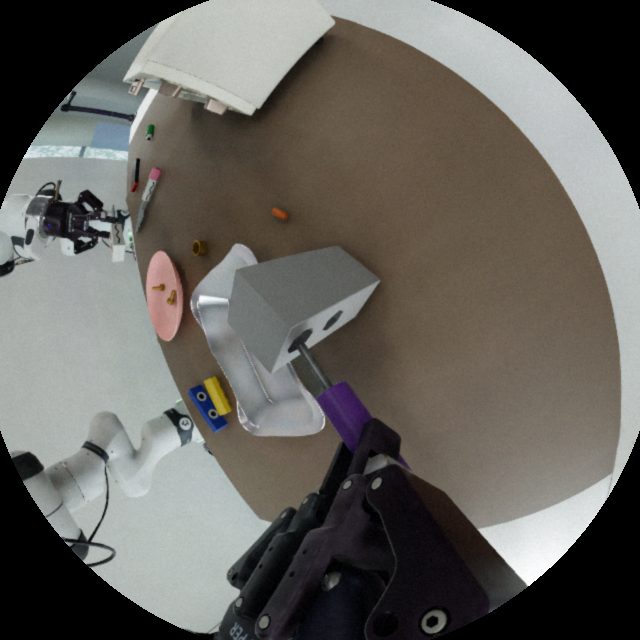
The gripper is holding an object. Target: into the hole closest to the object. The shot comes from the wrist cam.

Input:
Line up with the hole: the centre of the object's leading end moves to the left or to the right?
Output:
Right
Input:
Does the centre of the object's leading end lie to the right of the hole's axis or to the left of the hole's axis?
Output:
Left
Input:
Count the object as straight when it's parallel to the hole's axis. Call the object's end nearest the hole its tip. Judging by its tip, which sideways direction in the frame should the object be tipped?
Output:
Left
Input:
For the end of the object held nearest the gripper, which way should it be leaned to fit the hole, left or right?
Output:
right
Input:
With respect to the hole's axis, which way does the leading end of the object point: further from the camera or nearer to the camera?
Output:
Further
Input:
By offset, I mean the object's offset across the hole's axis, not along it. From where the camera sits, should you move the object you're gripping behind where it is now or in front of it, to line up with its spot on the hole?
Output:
Behind
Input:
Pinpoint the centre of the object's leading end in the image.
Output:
(300, 345)
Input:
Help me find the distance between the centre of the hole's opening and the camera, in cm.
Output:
15.7 cm
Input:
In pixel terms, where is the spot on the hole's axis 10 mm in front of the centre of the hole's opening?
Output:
(310, 351)
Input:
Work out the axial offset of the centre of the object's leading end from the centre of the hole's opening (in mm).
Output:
4.1
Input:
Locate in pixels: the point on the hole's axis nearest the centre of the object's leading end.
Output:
(304, 345)
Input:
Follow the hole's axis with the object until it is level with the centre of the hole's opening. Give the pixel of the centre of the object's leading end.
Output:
(296, 340)
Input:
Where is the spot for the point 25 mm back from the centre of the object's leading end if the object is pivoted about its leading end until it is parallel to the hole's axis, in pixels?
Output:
(328, 373)
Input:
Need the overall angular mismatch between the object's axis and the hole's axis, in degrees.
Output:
16
